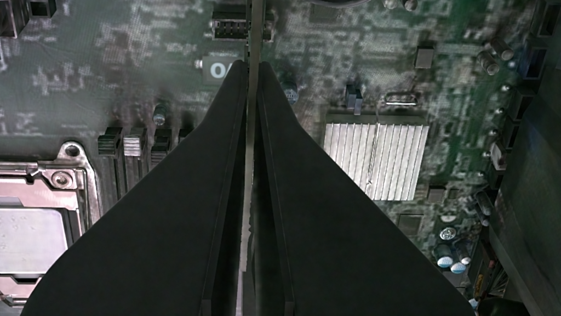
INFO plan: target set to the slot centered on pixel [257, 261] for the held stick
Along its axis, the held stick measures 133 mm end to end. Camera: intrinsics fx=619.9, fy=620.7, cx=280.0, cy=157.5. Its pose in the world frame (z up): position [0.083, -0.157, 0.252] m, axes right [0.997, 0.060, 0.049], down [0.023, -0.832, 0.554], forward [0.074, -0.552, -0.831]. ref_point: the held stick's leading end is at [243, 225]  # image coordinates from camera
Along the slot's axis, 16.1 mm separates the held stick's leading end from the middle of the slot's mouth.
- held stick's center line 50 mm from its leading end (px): [249, 116]
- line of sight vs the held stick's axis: 31°
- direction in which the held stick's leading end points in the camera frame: [-0.07, 0.60, 0.79]
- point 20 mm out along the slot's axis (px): [260, 212]
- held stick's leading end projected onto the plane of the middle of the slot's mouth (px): [242, 264]
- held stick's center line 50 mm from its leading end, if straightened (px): [248, 75]
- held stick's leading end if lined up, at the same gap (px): [259, 222]

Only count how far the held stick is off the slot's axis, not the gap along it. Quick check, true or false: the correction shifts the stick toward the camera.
False

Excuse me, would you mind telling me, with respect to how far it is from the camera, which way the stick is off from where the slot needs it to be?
Too near the camera

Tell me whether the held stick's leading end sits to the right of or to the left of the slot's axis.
left

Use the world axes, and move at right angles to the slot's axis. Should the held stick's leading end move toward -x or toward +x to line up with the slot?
+x

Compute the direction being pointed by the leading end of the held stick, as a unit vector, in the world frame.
[0.00, -0.94, -0.33]

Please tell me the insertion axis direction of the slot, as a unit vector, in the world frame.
[0.00, -1.00, 0.00]

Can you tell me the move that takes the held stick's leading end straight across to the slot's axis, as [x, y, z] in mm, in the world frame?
[4.8, 0.0, -1.4]

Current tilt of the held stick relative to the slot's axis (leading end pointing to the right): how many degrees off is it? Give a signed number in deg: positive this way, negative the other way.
-1

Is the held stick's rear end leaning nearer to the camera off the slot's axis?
yes

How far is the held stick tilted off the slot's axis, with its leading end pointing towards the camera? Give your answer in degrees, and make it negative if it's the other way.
-19
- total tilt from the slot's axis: 19°
